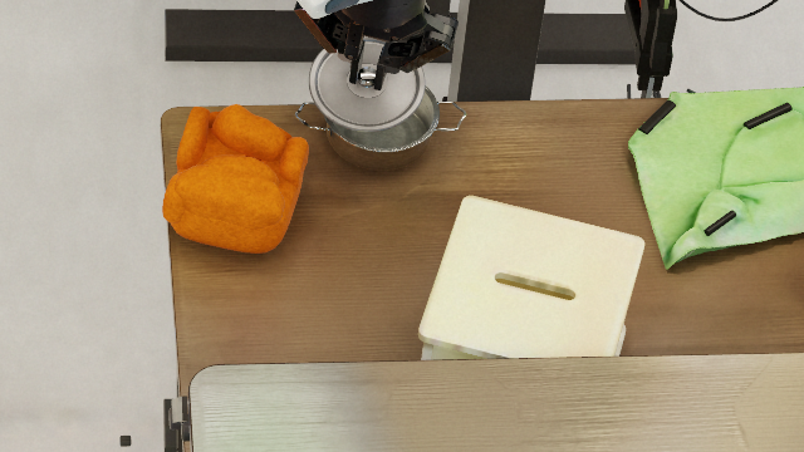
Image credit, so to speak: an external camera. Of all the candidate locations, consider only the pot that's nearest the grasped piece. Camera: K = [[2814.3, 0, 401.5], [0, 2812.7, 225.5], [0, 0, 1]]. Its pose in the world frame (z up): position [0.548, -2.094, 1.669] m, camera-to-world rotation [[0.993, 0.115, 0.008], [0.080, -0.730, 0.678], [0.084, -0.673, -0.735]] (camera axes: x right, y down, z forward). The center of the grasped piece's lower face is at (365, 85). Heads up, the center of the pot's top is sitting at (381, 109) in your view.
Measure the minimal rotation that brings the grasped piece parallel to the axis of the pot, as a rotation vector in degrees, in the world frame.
[-13, 1, 0]
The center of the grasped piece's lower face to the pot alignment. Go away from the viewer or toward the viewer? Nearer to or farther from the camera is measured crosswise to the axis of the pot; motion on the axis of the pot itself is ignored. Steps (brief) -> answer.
Lower end at (365, 85), pot at (381, 109)
Gap along the axis ≈ 16.2 mm
Pushed straight on, it lands at (364, 99)
Its miss has a component of 7.8 px away from the viewer
Scale that way ≈ 0.83 px/mm
Offset = 7.8 / 0.83 = 9.4 mm
Answer: Toward
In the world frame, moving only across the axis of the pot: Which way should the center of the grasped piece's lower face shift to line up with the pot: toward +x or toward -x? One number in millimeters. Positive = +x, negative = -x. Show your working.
Move to the right ≈ 15.5 mm, along [1.00, 0.01, 0.00]
Move away from the viewer ≈ -9.4 mm, along [-0.01, 1.00, 0.00]
x: 15.5 × 1.0 + -9.4 × -0.01 = 15.6 mm
Answer: 15.6
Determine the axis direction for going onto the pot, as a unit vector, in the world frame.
[0.00, 0.00, -1.00]
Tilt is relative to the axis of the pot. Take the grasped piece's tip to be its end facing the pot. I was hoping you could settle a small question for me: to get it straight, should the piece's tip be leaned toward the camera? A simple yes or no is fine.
Yes
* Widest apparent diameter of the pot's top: 117 px
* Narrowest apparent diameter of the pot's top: 82 px
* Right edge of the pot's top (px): (440, 115)
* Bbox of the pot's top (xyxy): [323, 68, 439, 151]
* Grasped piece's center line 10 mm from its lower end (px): (366, 79)
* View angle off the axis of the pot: 45°
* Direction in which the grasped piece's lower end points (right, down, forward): [-0.05, 0.50, 0.87]
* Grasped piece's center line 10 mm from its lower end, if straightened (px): (366, 77)
